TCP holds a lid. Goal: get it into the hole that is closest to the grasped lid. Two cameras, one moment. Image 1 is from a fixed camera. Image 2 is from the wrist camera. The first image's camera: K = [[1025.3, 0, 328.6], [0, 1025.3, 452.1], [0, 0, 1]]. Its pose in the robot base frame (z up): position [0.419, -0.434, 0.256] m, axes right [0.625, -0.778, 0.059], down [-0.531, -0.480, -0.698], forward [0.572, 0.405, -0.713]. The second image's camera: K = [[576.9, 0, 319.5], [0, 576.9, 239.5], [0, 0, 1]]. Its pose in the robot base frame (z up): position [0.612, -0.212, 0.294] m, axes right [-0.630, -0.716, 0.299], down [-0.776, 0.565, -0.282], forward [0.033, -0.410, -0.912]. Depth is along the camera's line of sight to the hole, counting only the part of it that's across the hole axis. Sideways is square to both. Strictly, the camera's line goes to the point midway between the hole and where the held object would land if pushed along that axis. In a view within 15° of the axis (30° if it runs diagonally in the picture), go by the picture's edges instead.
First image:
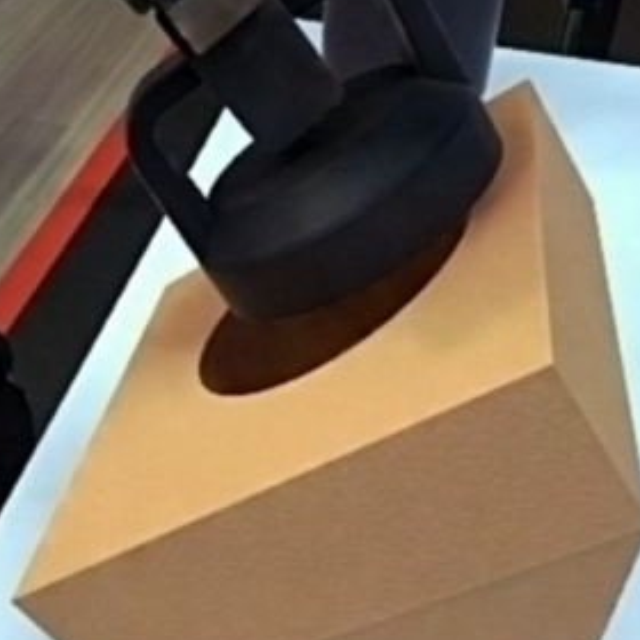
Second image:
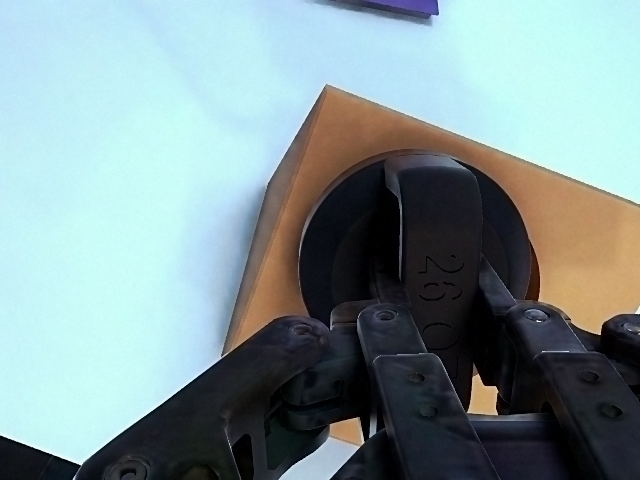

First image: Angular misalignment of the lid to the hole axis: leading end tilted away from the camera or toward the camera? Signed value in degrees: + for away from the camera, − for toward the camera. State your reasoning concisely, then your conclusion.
If it were straight, the lid would be seen about 71° from end-on
It's seen about 70° from end-on
Its back end leans 71 - 70 = 1° toward the camera, so its leading end points away from the camera
=> 1
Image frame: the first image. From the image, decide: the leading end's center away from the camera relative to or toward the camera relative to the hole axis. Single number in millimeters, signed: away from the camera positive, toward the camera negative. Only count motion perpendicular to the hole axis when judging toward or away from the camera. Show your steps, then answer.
The first image: leading end at (359, 220), hole at (328, 283)
The second image: leading end at (407, 258), hole at (433, 292)
Let g be the gap along the axis, d the offset away from the first image's camera, and s the offset to the right in the first image
s ≈ 14.5 mm
In the first image it looks 7.6 mm out along the axis: 0.94 g + 0.35 d - 0.01 s = 7.6
In the second image it looks -3.2 mm across the axis (right is positive): -0.91 d + 0.42 s = -3.2
Solving: g = 4.4 mm, d = 10.2 mm
=> 10.2
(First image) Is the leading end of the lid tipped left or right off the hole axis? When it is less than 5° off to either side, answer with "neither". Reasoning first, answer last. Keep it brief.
Leading end at (359, 220)
20 mm back along its center line: (316, 150)
If it were straight, that would be at (313, 151)
The difference has a component of 3.5 px right
At about 4.38 px/mm, that's 3.5 / 4.38 = 0.8 mm
Its back end leans asin(0.8 / 20) = 2° that way, so its leading end points left
=> neither
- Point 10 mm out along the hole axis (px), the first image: (304, 250)
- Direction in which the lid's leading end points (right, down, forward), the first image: [0.51, 0.70, 0.49]
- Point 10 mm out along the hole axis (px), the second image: (438, 303)
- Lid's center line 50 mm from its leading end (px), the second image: (436, 311)
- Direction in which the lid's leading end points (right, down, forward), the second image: [0.00, -0.25, 0.97]
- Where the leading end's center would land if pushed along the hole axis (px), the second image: (406, 254)
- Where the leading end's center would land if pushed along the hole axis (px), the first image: (369, 235)
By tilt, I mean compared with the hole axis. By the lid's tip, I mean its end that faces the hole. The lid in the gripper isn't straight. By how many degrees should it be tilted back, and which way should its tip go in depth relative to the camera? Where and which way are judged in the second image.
2°, tip toward the camera
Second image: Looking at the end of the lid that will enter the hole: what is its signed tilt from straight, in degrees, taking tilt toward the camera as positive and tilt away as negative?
-2°
